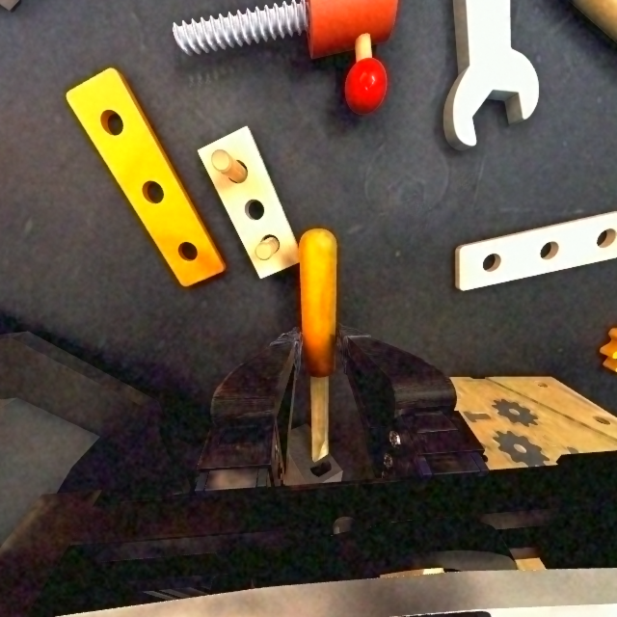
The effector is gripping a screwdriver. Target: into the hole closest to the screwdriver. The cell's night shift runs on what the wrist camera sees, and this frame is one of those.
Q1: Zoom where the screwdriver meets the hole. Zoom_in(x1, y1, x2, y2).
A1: zoom_in(280, 410, 380, 510)
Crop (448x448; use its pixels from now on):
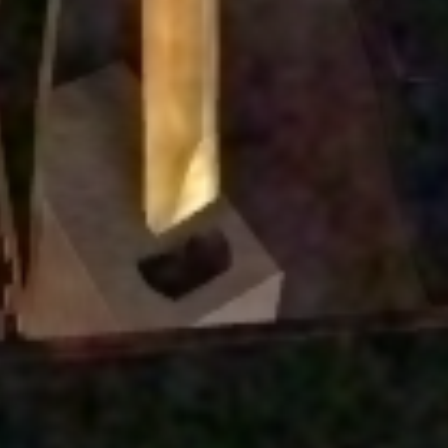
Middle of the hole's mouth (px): (183, 254)
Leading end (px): (181, 211)
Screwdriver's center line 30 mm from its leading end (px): (180, 70)
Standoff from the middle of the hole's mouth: 0.8 mm
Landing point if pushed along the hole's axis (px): (181, 215)
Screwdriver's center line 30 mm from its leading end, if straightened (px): (199, 69)
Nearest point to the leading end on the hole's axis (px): (184, 250)
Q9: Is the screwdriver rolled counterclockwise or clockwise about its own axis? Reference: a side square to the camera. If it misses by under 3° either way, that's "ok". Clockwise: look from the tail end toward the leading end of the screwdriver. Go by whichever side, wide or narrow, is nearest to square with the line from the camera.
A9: Counterclockwise
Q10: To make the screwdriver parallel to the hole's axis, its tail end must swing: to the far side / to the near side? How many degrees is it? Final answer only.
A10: Far side, 1°
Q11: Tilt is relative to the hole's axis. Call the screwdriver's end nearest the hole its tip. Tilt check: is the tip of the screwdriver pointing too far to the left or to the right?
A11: right
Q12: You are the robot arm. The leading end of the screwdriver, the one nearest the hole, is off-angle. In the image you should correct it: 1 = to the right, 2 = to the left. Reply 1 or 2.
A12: 2
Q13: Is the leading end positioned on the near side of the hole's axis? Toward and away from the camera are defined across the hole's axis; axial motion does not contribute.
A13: No
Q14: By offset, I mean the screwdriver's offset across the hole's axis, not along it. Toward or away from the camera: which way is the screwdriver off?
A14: Away from the camera
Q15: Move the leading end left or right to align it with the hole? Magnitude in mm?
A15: Right, 1.2 mm
